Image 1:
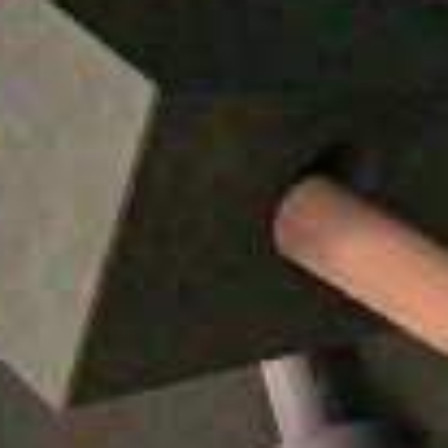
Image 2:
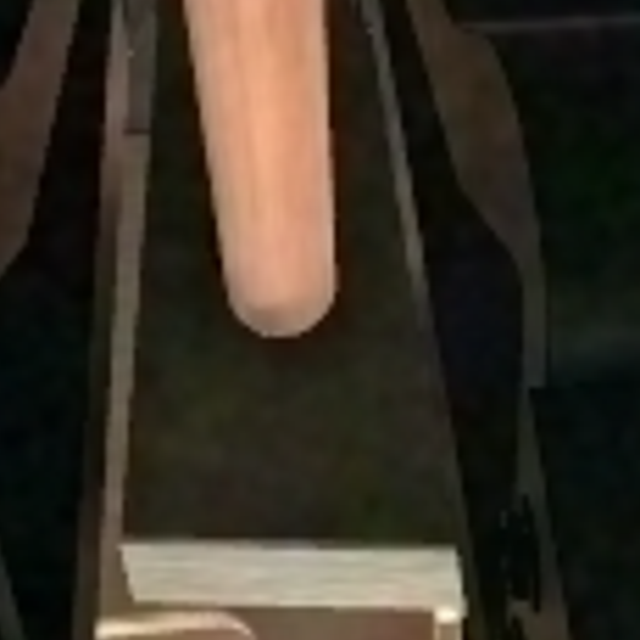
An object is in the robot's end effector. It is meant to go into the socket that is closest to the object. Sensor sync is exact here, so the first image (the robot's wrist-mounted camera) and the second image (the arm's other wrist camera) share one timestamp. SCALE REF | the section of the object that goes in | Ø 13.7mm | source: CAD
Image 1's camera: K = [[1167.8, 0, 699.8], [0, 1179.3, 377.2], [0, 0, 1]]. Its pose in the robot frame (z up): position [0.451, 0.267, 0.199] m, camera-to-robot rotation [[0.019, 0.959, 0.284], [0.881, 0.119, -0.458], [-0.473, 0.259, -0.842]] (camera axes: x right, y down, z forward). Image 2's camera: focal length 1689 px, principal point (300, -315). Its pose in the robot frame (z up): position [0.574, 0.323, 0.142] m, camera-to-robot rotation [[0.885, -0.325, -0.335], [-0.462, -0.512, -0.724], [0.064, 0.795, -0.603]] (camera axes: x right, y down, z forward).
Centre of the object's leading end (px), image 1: (301, 210)
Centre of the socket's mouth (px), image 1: (331, 187)
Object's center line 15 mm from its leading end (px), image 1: (381, 258)
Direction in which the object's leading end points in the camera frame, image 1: [-0.85, -0.49, 0.18]
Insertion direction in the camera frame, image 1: [-0.78, -0.58, 0.26]
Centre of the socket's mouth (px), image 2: (270, 228)
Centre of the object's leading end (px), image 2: (281, 287)
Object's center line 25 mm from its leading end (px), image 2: (272, 192)
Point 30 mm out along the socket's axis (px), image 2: (275, 136)
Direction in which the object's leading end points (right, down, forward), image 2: [0.03, 0.69, 0.72]
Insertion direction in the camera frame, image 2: [-0.04, 0.61, 0.80]
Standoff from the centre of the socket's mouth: 3 mm
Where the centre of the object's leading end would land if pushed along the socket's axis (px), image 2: (280, 295)
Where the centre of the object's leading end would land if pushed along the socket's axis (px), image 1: (287, 200)
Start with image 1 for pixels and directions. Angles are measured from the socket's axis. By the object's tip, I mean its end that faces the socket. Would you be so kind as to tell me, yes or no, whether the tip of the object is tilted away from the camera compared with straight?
No
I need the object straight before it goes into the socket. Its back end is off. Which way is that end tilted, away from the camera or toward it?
Away from the camera.
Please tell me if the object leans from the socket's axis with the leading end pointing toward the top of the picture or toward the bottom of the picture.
Down
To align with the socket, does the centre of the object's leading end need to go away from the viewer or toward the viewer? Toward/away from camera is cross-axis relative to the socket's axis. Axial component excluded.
Away
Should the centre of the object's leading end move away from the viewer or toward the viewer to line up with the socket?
Away
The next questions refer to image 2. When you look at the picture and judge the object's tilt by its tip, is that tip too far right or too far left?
The tip is too far right.
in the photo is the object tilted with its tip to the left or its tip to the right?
right
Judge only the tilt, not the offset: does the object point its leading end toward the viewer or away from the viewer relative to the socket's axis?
Toward
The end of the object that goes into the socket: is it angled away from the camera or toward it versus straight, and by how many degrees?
Toward the camera, 6°
